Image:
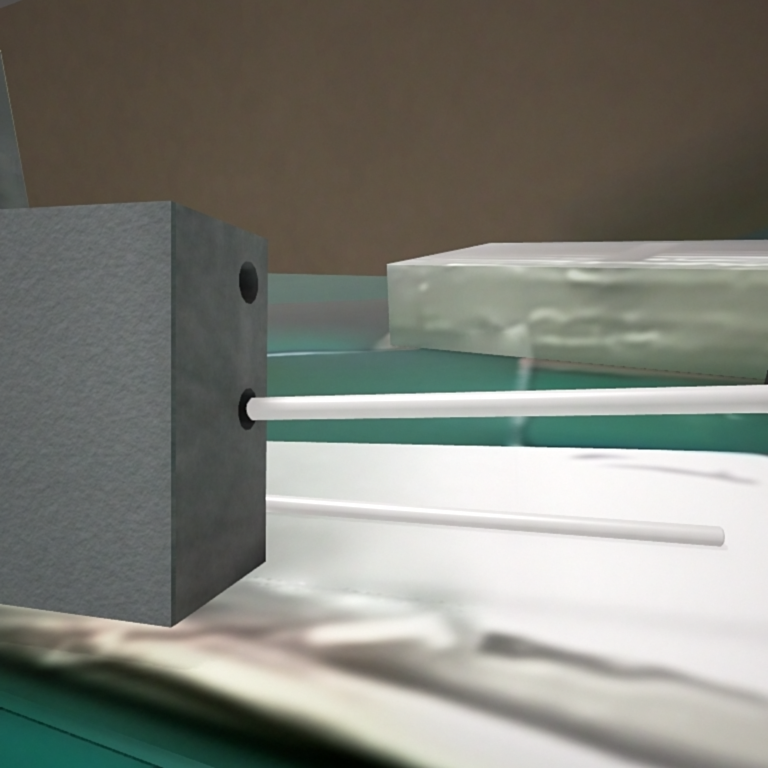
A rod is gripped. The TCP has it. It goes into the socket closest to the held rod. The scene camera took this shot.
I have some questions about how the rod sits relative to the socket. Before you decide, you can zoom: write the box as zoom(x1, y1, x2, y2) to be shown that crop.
zoom(170, 290, 380, 500)
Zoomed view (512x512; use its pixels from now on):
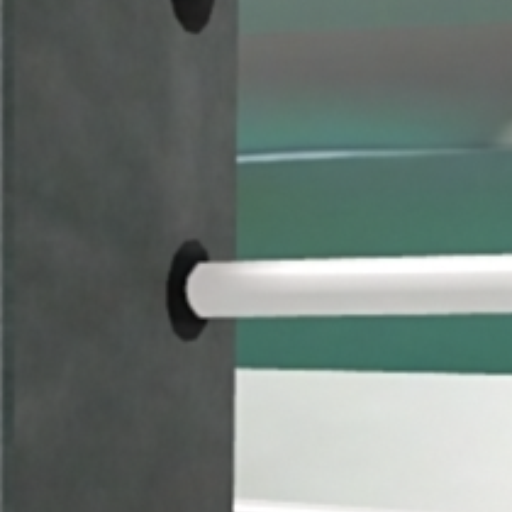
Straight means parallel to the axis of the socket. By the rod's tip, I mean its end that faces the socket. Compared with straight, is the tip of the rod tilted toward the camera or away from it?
The tip is tilted 2.0° away from the camera.
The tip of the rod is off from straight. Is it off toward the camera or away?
away
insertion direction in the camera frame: [-0.97, -0.03, 0.26]
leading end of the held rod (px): (196, 289)
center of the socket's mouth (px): (190, 290)
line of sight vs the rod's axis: 61.8°
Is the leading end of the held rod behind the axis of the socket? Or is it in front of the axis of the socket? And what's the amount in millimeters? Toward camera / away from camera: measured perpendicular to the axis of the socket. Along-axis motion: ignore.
4.7 mm in front
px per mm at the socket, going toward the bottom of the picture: 11.2
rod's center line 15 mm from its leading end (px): (357, 286)
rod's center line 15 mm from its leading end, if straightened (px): (360, 296)
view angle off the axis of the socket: 63.5°
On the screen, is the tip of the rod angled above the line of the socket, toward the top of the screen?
No
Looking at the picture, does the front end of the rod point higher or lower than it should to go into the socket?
lower
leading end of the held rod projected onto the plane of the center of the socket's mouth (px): (166, 288)
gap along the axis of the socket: 2.9 mm
